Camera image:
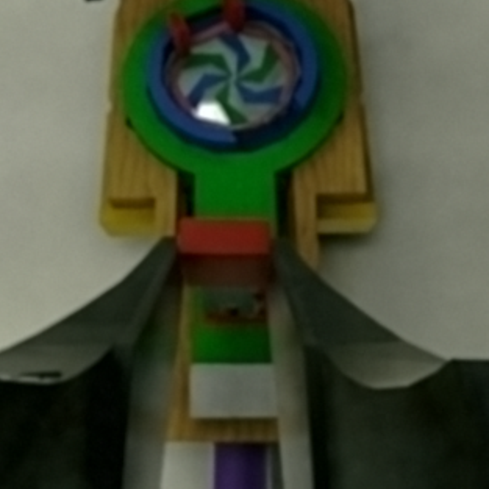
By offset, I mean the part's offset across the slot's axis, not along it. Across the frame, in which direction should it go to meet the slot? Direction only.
right

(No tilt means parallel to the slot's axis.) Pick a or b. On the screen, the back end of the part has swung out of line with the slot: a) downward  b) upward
b

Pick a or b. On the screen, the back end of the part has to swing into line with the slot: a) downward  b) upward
a

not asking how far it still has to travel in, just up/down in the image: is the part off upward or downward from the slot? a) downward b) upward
a
